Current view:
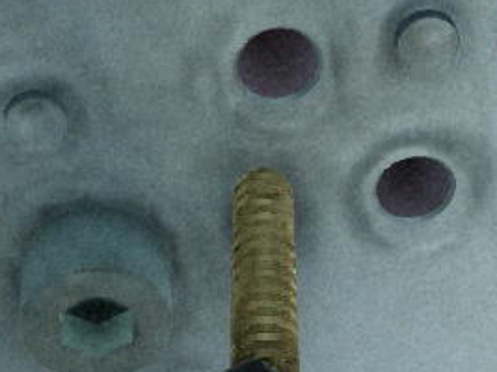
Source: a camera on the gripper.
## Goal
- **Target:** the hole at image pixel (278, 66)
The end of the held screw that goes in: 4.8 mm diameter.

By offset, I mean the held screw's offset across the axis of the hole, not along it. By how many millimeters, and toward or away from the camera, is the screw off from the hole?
8.5 mm away from the camera.
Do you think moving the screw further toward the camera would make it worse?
No
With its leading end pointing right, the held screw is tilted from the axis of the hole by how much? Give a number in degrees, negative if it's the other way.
6
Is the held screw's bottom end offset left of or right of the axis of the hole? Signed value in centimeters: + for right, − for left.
-0.31
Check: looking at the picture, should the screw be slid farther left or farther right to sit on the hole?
Farther right
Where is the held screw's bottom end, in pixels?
(263, 184)
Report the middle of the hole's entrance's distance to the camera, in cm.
11.4 cm
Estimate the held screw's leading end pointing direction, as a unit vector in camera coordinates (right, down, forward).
[0.00, -0.59, 0.81]
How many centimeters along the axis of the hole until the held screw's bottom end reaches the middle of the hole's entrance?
0.36 cm
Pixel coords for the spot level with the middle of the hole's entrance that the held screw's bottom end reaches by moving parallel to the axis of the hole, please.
(258, 158)
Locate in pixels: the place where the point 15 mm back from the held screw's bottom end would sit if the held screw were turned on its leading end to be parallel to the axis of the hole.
(286, 307)
